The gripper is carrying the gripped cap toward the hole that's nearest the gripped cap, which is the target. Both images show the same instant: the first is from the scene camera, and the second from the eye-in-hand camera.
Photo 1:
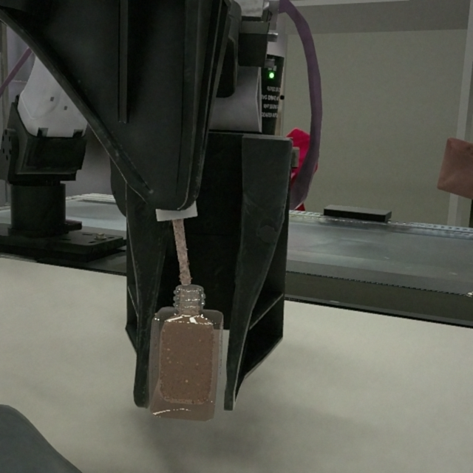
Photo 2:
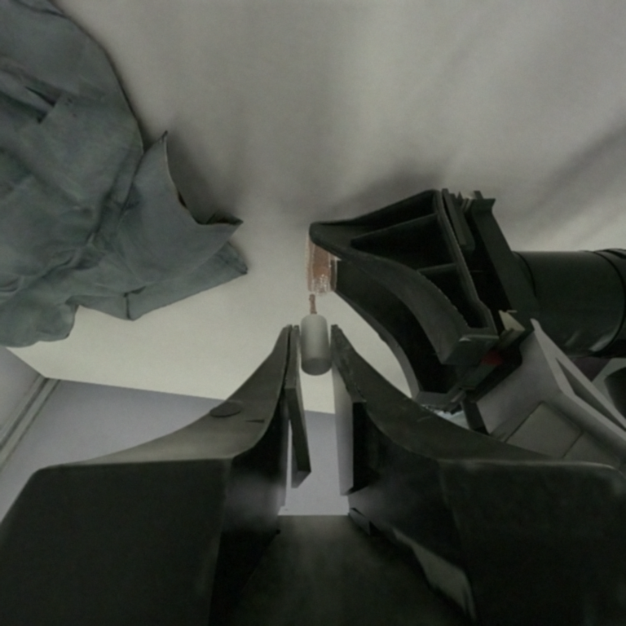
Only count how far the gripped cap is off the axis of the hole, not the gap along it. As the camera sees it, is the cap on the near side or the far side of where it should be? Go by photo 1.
the near side
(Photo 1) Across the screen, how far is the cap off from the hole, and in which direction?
1 mm to the left
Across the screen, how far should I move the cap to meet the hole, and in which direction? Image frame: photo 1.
1 mm to the right
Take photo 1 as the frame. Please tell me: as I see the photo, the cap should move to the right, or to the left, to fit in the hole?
To the right
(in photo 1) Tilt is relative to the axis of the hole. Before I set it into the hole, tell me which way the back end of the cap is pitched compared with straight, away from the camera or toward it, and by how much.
Away from the camera by 7°
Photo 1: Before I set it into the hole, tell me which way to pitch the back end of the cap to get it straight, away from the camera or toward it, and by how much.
Toward the camera by 7°
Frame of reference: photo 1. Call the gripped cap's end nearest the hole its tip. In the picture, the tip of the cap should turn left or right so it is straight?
left
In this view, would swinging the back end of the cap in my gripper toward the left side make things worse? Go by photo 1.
Yes
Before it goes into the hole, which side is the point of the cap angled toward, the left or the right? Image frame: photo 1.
It's angled toward the right.
